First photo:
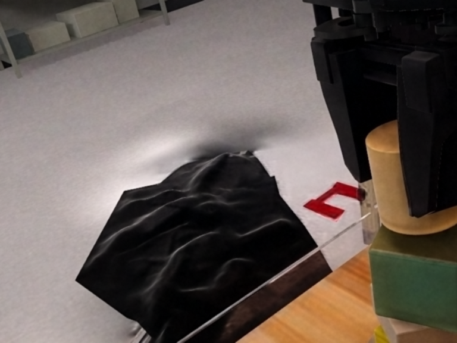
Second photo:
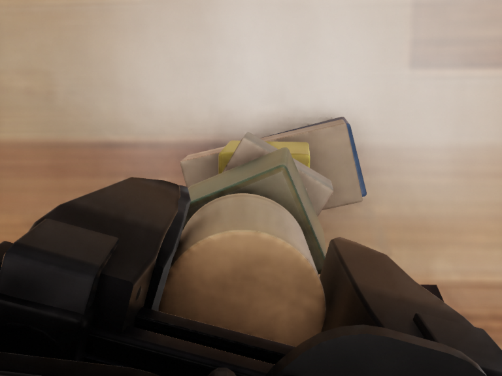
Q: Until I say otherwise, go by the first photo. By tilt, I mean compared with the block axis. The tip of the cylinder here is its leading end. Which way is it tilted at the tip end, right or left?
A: right
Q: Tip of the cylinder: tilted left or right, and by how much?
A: Right by 5°
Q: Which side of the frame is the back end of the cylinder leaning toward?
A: Left
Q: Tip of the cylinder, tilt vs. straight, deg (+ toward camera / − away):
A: 3°
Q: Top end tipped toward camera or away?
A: away
